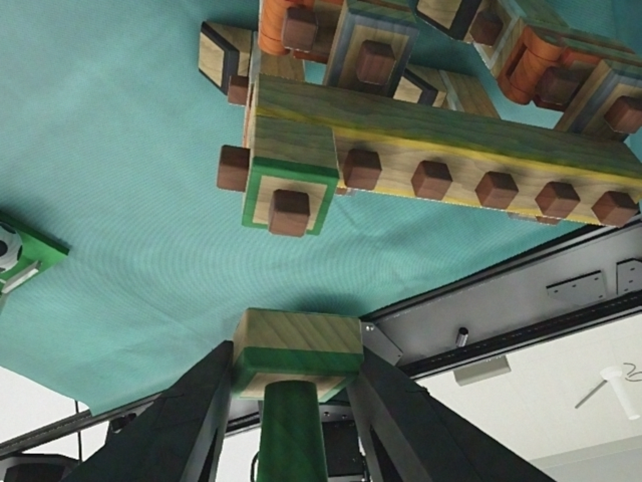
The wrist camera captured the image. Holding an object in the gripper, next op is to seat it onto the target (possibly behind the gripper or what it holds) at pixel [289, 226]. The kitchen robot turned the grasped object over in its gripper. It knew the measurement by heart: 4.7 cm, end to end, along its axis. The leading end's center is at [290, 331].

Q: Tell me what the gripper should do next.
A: Tilt the object's back end 11° toward the camera, pivoting on its leading end. Turn it 4° counterclockwise, as seen from its back end. Move the object 1 mm right and 2 mm away from the camera. Then guide it straight on.

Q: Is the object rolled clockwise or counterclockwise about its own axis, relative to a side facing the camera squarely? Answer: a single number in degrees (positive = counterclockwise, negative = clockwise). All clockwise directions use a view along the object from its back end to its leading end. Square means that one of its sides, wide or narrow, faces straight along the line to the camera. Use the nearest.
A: -16

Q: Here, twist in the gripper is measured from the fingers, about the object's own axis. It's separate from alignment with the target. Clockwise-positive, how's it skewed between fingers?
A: +13°

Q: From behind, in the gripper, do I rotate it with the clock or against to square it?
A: against

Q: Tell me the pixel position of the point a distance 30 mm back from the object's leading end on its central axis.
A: [291, 443]

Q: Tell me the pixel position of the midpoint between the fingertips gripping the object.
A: [290, 346]

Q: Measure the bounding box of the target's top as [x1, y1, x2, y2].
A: [268, 211, 310, 240]

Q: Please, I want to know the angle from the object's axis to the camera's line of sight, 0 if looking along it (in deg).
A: 69°

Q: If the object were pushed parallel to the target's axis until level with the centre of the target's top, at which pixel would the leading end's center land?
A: [287, 222]
